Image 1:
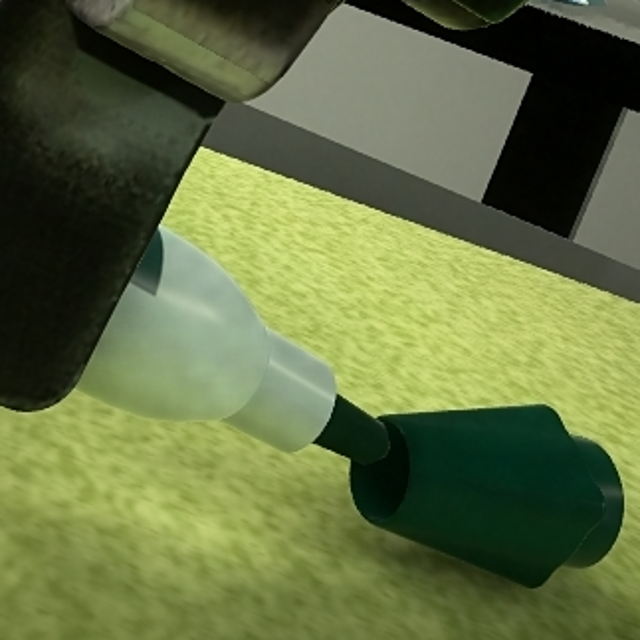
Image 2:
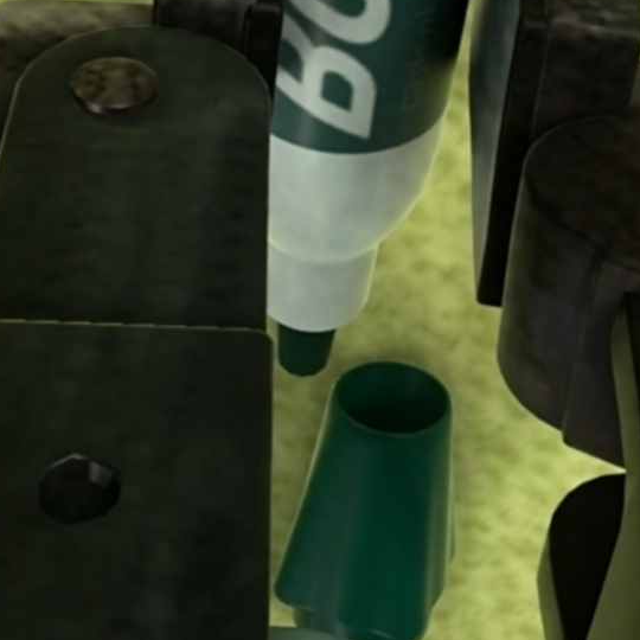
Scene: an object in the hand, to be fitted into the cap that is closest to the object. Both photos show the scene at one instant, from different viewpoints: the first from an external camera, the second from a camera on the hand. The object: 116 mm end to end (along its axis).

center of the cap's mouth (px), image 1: (379, 469)
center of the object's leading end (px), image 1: (383, 450)
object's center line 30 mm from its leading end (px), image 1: (163, 331)
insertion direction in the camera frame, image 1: [0.92, 0.23, 0.33]
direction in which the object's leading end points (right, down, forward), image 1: [0.79, 0.48, 0.38]
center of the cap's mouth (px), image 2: (392, 397)
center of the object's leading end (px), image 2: (301, 368)
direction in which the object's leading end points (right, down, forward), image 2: [-0.15, 0.74, 0.66]
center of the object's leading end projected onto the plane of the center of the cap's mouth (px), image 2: (293, 437)
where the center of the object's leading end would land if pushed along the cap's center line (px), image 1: (447, 460)

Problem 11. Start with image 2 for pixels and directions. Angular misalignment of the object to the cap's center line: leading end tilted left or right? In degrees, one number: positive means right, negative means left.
-1

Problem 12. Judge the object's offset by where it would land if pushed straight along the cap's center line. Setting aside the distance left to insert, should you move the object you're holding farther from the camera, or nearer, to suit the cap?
Farther

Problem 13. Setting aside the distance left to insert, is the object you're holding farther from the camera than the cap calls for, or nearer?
Nearer

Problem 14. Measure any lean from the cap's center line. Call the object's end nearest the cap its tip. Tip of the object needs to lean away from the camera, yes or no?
No

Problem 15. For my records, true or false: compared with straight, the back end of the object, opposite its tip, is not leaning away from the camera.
True
